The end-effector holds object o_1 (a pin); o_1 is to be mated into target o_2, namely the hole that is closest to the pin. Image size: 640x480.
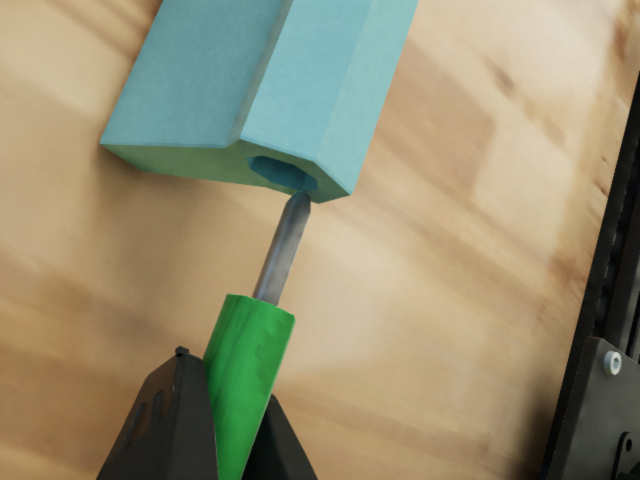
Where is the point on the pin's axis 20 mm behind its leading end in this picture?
(268, 290)

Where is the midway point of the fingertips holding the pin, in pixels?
(211, 380)

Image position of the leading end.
(303, 194)

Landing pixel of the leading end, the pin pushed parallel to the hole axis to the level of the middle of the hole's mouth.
(304, 191)

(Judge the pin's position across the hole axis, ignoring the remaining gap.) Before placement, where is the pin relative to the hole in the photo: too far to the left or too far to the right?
It's too far to the right.

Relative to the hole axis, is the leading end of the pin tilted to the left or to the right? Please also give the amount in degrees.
0 degrees

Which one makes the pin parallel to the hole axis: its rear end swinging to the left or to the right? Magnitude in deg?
0 degrees

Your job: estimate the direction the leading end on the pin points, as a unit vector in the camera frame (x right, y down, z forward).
[0.32, -0.91, 0.27]

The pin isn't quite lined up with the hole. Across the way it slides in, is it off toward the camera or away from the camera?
away

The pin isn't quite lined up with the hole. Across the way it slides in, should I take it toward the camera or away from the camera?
toward

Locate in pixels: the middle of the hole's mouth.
(282, 174)

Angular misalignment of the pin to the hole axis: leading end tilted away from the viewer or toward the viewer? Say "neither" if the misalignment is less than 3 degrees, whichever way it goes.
neither

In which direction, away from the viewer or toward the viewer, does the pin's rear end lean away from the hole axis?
toward

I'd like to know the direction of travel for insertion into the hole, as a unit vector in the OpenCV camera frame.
[0.32, -0.92, 0.24]

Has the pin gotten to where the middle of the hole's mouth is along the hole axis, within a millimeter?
yes
